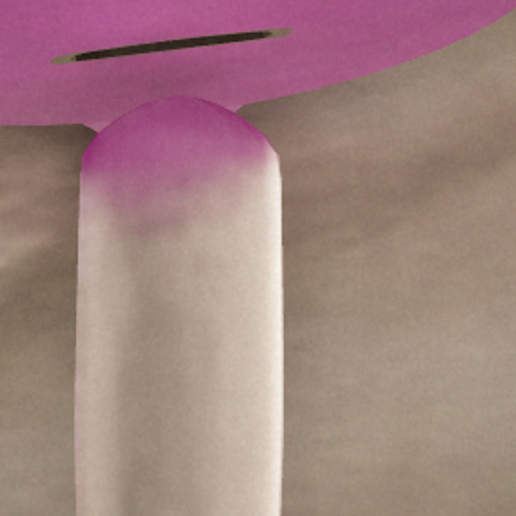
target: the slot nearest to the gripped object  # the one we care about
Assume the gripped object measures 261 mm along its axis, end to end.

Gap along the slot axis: 5 mm
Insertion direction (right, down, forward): [-0.12, -0.99, 0.09]

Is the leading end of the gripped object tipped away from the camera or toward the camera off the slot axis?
Away

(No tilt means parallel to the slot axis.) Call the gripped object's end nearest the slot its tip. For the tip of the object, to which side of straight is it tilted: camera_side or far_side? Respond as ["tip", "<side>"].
["tip", "far_side"]
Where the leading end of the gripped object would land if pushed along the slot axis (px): (172, 44)
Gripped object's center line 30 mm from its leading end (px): (183, 458)
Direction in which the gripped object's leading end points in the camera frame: [0.00, -0.96, 0.27]
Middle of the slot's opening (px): (171, 45)

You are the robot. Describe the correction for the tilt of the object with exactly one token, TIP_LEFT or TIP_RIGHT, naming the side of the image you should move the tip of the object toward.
TIP_LEFT

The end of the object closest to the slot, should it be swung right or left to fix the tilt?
It should be swung left.
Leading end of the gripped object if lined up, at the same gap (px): (177, 99)
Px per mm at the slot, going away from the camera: 3.1
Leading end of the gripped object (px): (178, 98)
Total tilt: 13 deg
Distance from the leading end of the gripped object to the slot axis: 0 mm
